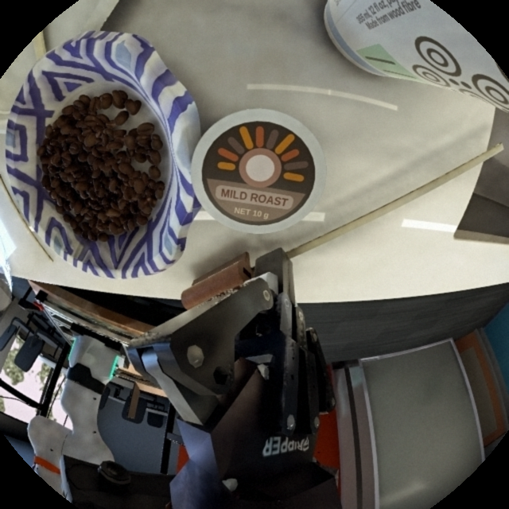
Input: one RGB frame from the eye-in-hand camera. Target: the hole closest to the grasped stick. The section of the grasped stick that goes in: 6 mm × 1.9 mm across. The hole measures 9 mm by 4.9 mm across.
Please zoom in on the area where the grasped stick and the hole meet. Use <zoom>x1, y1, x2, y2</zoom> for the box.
<zoom>190, 230, 290, 330</zoom>
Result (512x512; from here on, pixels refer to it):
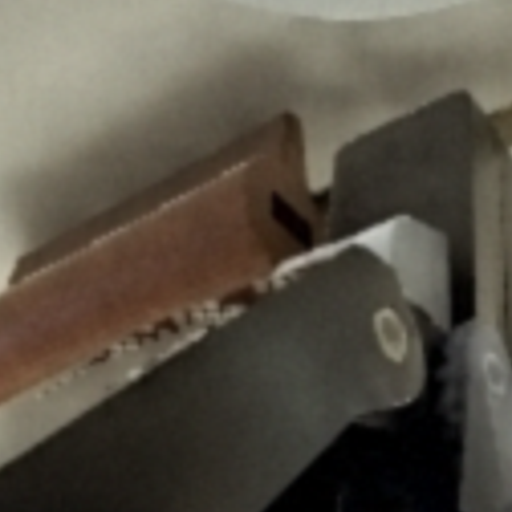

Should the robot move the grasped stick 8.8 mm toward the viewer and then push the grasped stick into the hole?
No. Roll the grasped stick 19° anticlockwise, as seen from its tail end. Then make that move, and push it straight in.

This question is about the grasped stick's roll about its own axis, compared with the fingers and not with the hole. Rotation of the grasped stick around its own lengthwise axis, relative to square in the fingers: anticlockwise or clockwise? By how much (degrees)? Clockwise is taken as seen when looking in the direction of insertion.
Can't tell exactly from this view: somewhere between 42° clockwise and 2° anticlockwise. I'd look again from closer, or from another side.
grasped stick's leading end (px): [320, 210]
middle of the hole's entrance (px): [291, 221]
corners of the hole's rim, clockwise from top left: [272, 188], [312, 226], [311, 253], [270, 215]
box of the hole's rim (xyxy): [270, 188, 312, 253]
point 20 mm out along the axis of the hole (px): [418, 159]
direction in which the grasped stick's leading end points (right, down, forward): [-0.81, 0.41, 0.41]

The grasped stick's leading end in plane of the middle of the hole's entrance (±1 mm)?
yes
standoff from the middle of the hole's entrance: 0.2 mm
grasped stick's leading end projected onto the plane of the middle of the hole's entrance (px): [319, 210]
